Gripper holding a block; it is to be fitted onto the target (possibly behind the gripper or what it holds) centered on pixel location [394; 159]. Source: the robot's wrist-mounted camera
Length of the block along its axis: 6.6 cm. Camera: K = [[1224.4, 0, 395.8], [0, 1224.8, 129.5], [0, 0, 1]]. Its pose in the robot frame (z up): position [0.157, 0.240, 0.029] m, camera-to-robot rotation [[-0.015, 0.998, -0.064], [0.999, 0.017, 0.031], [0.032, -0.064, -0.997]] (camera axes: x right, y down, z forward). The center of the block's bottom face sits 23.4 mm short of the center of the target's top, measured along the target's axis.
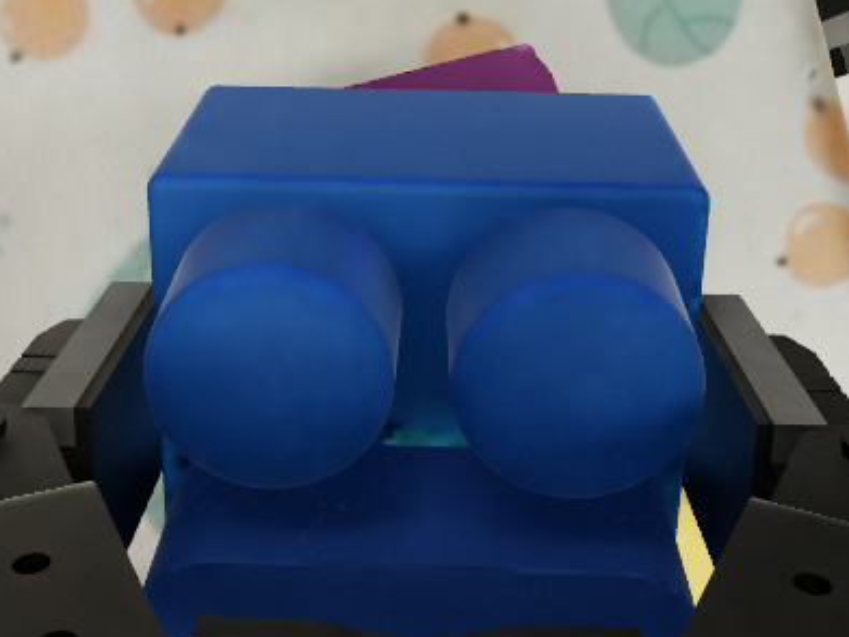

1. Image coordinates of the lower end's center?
x=425, y=295

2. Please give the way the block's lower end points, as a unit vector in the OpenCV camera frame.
[0.03, -0.32, 0.95]

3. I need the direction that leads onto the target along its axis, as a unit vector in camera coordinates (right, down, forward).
[-0.03, 0.06, 1.00]

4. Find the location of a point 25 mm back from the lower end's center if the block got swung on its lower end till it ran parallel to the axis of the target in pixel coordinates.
x=436, y=309

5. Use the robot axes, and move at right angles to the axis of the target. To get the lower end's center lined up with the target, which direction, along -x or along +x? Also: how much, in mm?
20.6 mm -x

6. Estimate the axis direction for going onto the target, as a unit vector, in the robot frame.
[0.00, 0.00, -1.00]

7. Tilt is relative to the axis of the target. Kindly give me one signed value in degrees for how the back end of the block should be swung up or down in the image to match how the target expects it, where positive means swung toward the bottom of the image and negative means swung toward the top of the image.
-22°

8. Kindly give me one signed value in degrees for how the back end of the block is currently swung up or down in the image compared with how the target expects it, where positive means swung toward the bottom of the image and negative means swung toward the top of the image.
+22°

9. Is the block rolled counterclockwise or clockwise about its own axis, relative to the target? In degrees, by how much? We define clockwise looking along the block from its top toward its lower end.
15° clockwise

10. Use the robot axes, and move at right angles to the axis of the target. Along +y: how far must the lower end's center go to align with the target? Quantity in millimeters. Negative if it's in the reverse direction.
-4.0

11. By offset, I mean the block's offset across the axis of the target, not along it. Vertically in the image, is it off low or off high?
Low

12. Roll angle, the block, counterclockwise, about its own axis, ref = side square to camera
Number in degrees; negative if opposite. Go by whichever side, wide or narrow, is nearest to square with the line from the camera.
0

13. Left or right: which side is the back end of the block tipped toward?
Left

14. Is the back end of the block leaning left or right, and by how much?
Left, 4°

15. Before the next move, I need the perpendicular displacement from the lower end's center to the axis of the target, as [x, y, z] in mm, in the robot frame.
[-20.6, -4.0, 0.0]
